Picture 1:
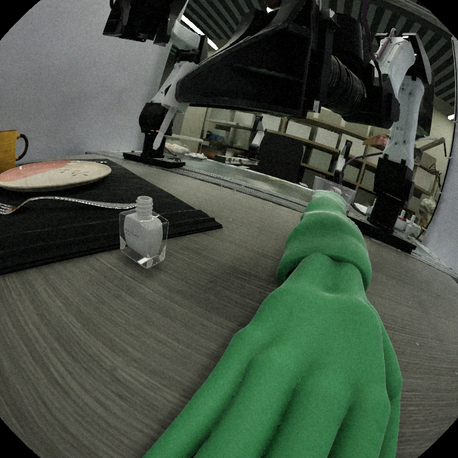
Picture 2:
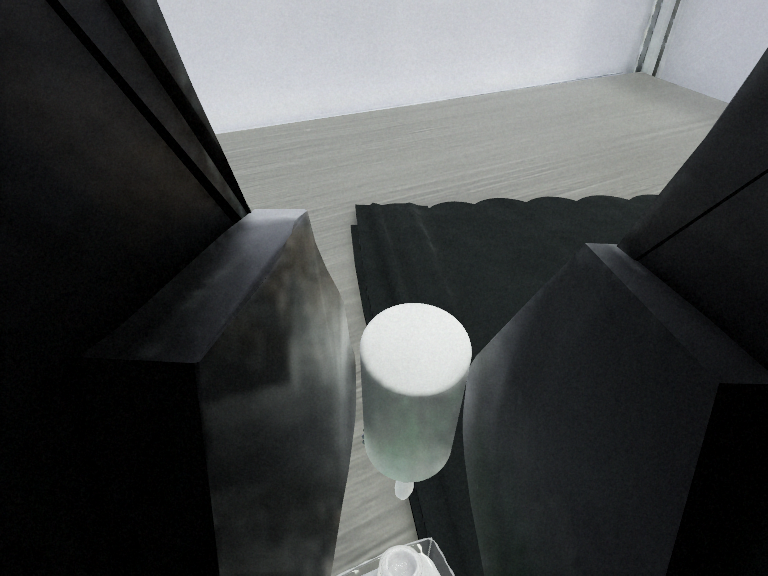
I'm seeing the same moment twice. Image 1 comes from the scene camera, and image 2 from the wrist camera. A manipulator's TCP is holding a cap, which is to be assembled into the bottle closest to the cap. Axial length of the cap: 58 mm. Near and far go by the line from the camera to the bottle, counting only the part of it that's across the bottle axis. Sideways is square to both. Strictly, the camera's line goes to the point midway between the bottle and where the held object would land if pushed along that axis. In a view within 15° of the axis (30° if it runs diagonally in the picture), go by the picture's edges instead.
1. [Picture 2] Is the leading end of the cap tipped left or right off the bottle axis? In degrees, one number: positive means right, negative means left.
1
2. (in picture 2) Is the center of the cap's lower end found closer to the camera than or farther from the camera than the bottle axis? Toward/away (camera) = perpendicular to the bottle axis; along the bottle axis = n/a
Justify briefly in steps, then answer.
Picture 2: leading end at [403, 494], bottle at [402, 563]
Picture 1: leading end at [154, 149], bottle at [144, 198]
Let g be the gap along the axis, d the offset away from picture 2's camera, and s the offset to the right in picture 2
s ≈ -1.8 mm
In picture 2 it looks 13.4 mm out along the axis: 0.47 g + 0.88 d + 0.01 s = 13.4
In picture 1 it looks 30.1 mm out along the axis: 0.95 g - 0.04 d + 0.3 s = 30.1
Solving: g = 32.2 mm, d = -1.9 mm
Answer: closer
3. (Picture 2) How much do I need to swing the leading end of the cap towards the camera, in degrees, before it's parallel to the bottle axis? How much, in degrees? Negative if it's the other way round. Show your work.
If it were straight, the cap would be seen about 34° from end-on
It's seen about 20° from end-on
Its top leans 34 - 20 = 14° closer to the camera, so its leading end points farther from the camera
Answer: 14
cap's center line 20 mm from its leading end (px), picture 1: [167, 119]
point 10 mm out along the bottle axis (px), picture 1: [146, 183]
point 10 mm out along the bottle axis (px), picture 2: [405, 542]
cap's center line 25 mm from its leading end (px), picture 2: [407, 444]
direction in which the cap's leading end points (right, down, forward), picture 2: [0.00, 0.64, 0.77]
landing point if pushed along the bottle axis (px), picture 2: [394, 569]
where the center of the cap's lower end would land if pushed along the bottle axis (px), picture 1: [148, 199]
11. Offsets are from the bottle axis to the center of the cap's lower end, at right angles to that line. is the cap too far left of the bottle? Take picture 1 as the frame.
no
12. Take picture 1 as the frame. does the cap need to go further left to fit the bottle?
yes
